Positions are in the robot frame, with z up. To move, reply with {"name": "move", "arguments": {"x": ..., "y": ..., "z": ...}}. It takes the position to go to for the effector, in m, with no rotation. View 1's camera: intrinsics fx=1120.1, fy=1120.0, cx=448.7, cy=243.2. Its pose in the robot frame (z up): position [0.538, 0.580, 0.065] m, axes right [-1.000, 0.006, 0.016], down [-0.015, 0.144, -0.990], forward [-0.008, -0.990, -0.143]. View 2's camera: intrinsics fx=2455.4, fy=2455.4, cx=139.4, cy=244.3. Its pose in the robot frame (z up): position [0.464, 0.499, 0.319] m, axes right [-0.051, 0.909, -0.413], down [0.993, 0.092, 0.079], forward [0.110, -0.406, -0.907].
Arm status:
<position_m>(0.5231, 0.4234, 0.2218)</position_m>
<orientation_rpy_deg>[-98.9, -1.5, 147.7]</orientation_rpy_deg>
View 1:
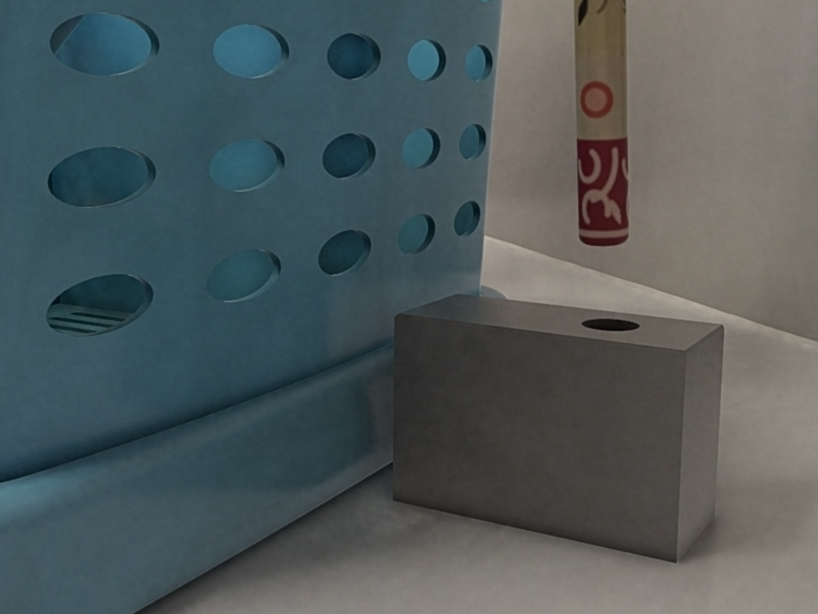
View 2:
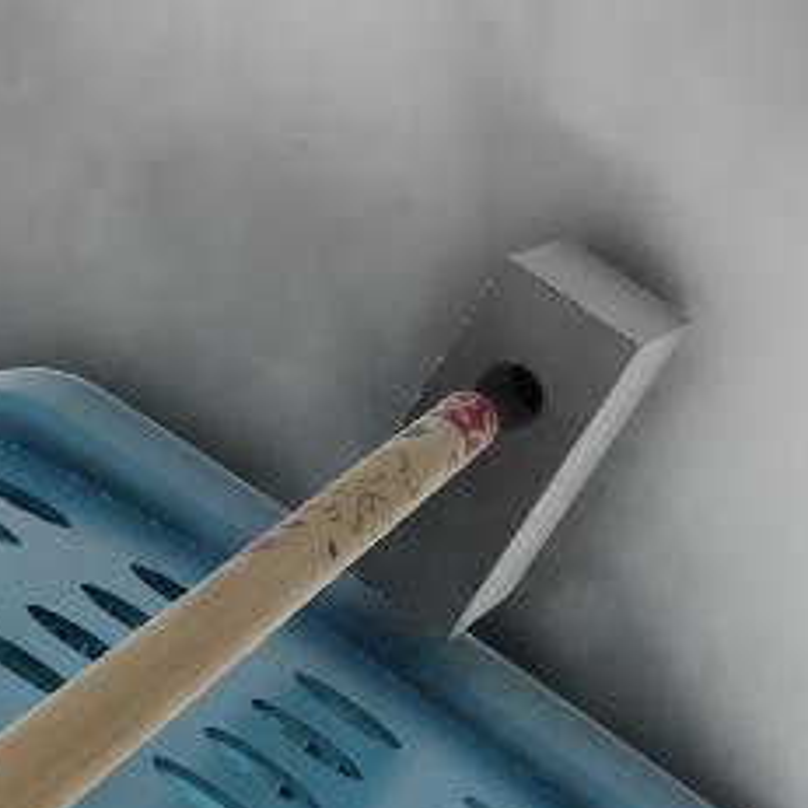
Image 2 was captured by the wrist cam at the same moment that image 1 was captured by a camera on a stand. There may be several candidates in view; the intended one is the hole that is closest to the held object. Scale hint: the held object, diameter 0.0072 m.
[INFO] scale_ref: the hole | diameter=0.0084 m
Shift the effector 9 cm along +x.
{"name": "move", "arguments": {"x": 0.6131, "y": 0.4234, "z": 0.2218}}
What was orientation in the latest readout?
[-98.9, -1.5, 147.7]
